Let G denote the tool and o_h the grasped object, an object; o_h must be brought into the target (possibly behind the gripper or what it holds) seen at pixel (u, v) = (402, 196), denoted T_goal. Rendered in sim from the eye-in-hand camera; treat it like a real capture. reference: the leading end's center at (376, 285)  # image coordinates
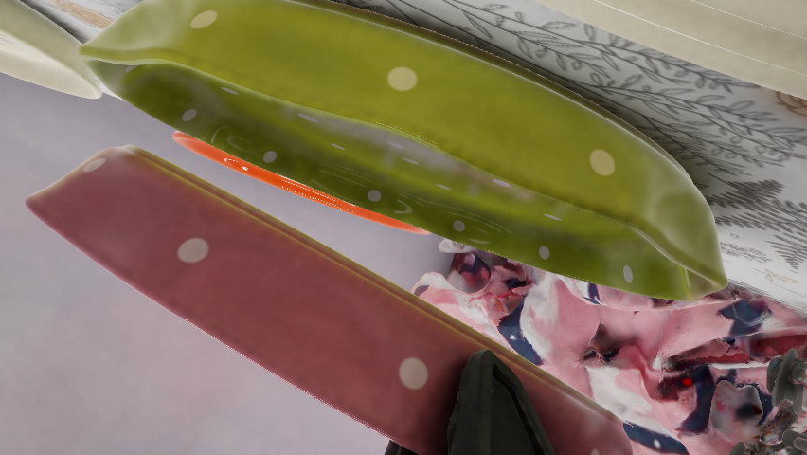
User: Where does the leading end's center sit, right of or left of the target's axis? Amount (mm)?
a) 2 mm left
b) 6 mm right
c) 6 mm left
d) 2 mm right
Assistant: d
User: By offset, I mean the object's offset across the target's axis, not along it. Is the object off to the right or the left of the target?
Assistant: It's off to the right.
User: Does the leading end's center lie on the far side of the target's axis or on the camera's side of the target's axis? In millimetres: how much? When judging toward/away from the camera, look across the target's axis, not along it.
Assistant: Hard to tell from this view: somewhere between 9 mm to the camera's side and 4 mm to the far side. I'd look again from closer, or from another side.
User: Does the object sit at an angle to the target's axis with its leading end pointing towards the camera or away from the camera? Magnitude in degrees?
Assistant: 2.6 degrees away
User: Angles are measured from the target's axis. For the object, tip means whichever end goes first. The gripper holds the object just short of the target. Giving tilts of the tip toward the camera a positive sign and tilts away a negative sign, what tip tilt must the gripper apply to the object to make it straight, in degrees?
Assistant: +2.6°
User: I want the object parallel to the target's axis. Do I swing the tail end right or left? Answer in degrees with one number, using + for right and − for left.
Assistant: 9.4
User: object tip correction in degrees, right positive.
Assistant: -9.4
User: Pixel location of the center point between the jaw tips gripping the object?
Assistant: (496, 404)
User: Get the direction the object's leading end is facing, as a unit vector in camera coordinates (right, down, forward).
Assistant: [0.48, -0.87, 0.11]
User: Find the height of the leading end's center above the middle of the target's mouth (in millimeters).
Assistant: 30
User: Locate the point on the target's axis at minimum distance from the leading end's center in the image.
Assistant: (371, 283)
